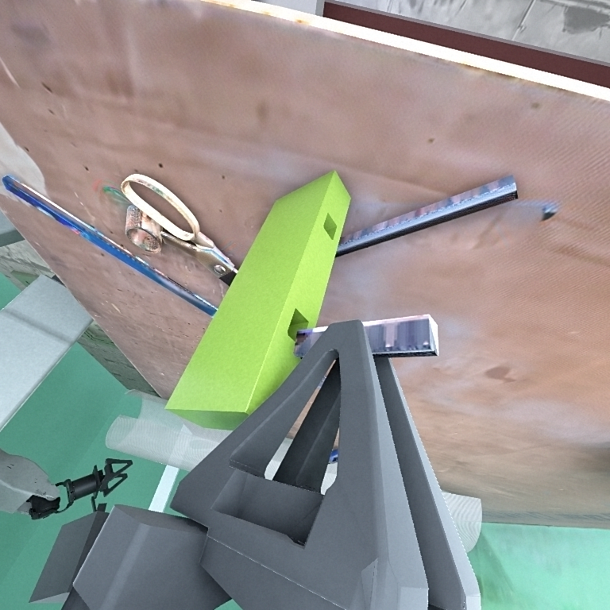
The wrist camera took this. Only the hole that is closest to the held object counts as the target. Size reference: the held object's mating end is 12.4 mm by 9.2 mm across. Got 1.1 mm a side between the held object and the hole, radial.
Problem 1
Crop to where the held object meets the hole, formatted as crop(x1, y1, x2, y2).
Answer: crop(270, 260, 430, 420)
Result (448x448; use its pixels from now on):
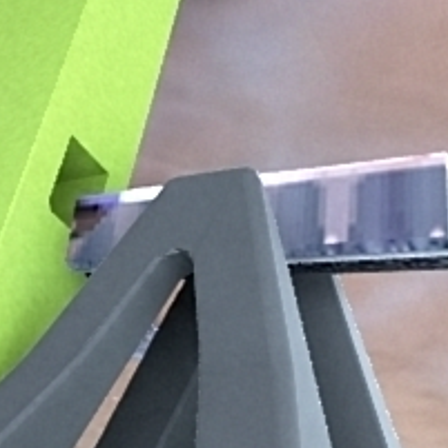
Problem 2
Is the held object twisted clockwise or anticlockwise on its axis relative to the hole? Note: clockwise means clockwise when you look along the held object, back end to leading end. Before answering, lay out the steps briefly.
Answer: Across its leading end, its midline runs from [82, 276] to [93, 208]
Matched to the hole, that would run from [78, 273] to [98, 211]
So it's rolled about 12° anticlockwise
Answer: Anticlockwise
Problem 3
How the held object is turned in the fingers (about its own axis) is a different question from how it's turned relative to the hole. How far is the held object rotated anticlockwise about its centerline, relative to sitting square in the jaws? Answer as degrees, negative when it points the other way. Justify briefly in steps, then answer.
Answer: Across its leading end, its midline runs from [82, 276] to [93, 208]
Square in the fingers, that would run from [78, 273] to [97, 210]
So it's rolled about 10° anticlockwise
Answer: 10
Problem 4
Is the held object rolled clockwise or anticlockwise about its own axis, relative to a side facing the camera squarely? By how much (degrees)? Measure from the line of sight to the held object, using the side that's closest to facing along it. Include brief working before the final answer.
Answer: Across its leading end, its midline runs from [82, 276] to [93, 208]
Square to the camera, that would run from [92, 278] to [84, 205]
So it's rolled about 24° clockwise
Answer: 24° clockwise
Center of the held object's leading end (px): [88, 241]
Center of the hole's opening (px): [79, 189]
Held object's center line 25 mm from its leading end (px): [224, 227]
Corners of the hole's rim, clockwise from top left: [71, 133], [109, 173], [87, 245], [46, 207]
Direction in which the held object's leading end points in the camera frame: [-0.78, 0.17, 0.60]
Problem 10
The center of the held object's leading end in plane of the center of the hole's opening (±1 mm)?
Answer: Yes
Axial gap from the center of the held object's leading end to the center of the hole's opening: 0.7 mm
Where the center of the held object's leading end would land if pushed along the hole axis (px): [84, 242]
